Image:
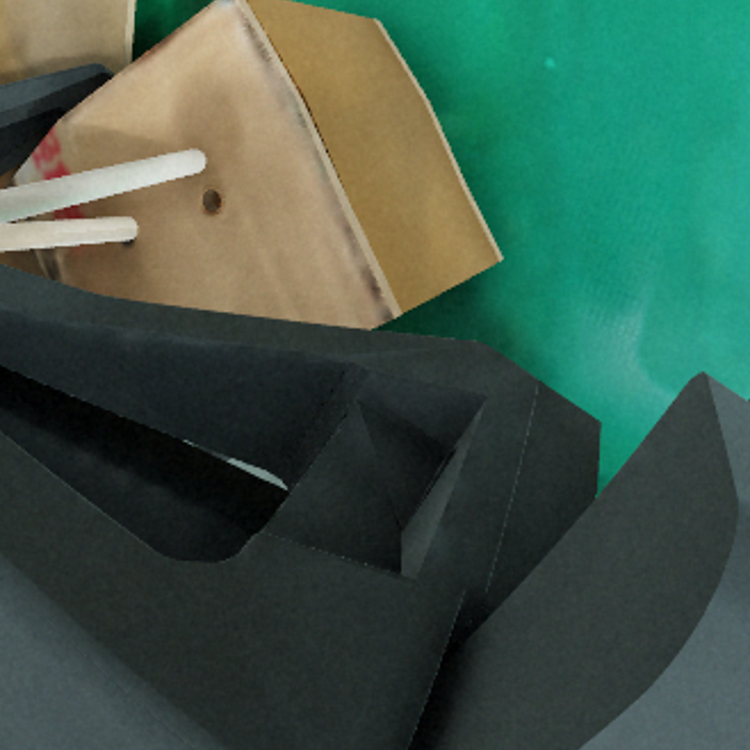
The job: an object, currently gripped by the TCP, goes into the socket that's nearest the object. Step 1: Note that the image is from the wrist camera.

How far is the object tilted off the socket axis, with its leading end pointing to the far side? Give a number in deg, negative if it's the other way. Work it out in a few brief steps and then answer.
Leading end at x=197, y=160
50 mm back along its center line: x=42, y=197
If it were straight, that would be at x=19, y=178
The difference has a component of 19.0 px to the near side
At about 4.58 px/mm, that's 19.0 / 4.58 = 4.1 mm
Its back end leans asin(4.1 / 50) = 5° that way, so its leading end points to the far side
So: 5
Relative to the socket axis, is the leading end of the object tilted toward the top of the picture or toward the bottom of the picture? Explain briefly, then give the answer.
Leading end at x=197, y=160
50 mm back along its center line: x=42, y=197
If it were straight, that would be at x=19, y=178
The difference has a component of 22.0 px toward the bottom of the picture
At about 6.51 px/mm, that's 22.0 / 6.51 = 3.4 mm
Its back end leans asin(3.4 / 50) = 4° that way, so its leading end points toward the top of the picture
So: Up
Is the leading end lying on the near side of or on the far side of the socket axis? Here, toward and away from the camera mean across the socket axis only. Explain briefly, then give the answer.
Leading end at x=197, y=160, socket at x=211, y=200
Gap along the axis ≈ 0.6 mm
Pushed straight in, it lands at x=198, y=160
Its miss has a component of 7.3 px to the far side
Scale that way ≈ 4.16 px/mm
Offset = 7.3 / 4.16 = 1.8 mm
So: Far side
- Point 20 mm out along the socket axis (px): x=152, y=210
